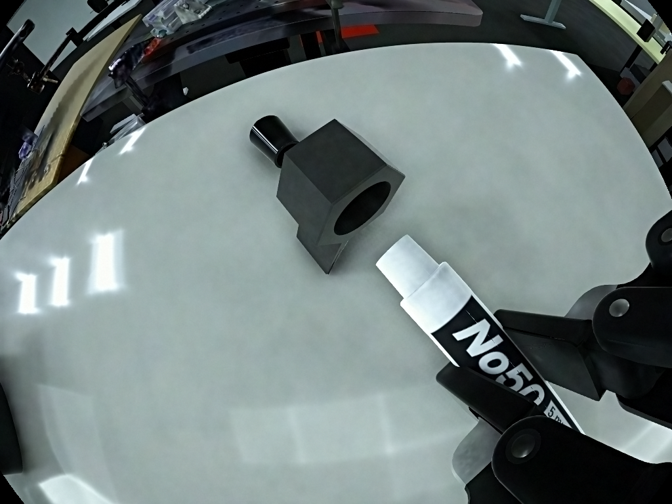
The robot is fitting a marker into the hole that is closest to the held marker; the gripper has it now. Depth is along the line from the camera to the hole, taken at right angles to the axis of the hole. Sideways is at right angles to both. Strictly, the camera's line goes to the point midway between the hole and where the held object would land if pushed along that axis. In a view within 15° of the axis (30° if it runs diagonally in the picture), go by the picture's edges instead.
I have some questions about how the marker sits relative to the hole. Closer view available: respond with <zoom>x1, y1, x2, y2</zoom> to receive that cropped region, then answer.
<zoom>240, 100, 560, 420</zoom>
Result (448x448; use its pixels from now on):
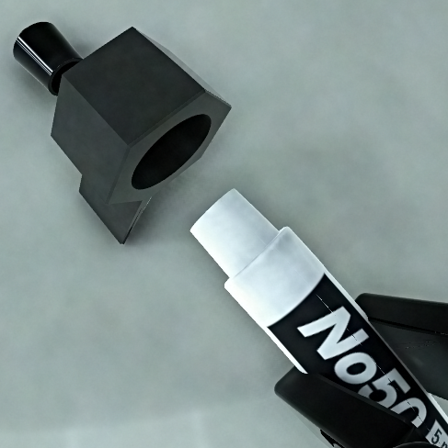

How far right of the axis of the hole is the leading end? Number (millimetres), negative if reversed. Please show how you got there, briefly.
Leading end at (212,210), hole at (172,153)
Gap along the axis ≈ 14.9 mm
Pushed straight in, it lands at (164,156)
Its miss has a component of 8.6 px left
Scale that way ≈ 4.81 px/mm
Offset = 8.6 / 4.81 = 1.8 mm
Answer: -1.8

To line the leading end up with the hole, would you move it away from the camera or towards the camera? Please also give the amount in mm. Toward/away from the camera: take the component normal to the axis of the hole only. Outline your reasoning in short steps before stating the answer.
Leading end at (212,210), hole at (172,153)
Gap along the axis ≈ 14.9 mm
Pushed straight in, it lands at (164,156)
Its miss has a component of 3.5 px towards the camera
Scale that way ≈ 1.64 px/mm
Offset = 3.5 / 1.64 = 2.1 mm
Answer: 2.1 mm away

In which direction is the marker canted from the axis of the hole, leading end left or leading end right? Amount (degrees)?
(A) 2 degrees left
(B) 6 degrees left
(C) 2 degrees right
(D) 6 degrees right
A
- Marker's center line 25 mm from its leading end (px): (299,304)
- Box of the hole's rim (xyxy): [131, 114, 210, 189]
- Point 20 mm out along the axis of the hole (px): (237,224)
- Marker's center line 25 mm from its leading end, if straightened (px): (296,307)
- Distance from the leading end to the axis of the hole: 2.8 mm
